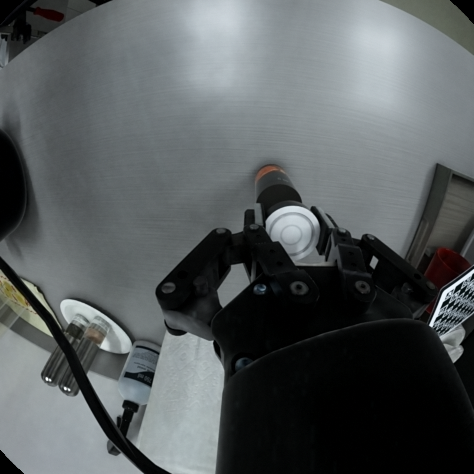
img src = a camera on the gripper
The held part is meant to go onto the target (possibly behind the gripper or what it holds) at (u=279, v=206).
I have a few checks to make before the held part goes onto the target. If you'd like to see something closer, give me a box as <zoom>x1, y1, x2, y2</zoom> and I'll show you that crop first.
<zoom>230, 160, 340, 270</zoom>
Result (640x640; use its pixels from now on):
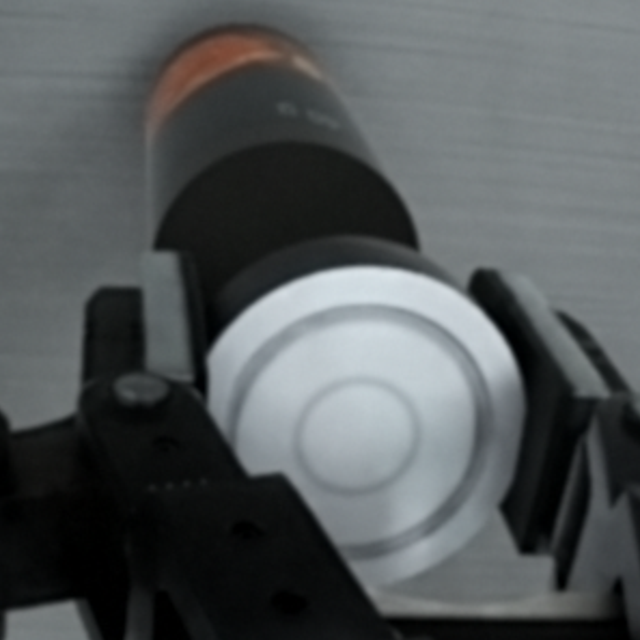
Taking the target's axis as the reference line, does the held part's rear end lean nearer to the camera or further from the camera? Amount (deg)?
Nearer, 5 degrees
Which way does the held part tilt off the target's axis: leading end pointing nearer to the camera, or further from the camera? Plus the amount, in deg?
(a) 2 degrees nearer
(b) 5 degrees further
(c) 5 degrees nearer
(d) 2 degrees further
b
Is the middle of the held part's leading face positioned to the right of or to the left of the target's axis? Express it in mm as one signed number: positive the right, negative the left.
2.5
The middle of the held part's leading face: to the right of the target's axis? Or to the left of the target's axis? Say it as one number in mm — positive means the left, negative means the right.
-2.5
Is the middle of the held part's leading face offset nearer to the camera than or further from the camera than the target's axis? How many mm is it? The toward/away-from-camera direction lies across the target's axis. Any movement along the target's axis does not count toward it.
Further, 2.4 mm
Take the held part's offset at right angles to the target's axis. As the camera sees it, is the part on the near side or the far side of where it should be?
the far side
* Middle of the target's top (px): [286, 272]
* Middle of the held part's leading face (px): [340, 394]
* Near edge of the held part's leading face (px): [297, 243]
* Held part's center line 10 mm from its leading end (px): [353, 428]
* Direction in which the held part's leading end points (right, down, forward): [0.05, -0.42, 0.90]
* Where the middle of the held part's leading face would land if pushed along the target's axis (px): [307, 282]
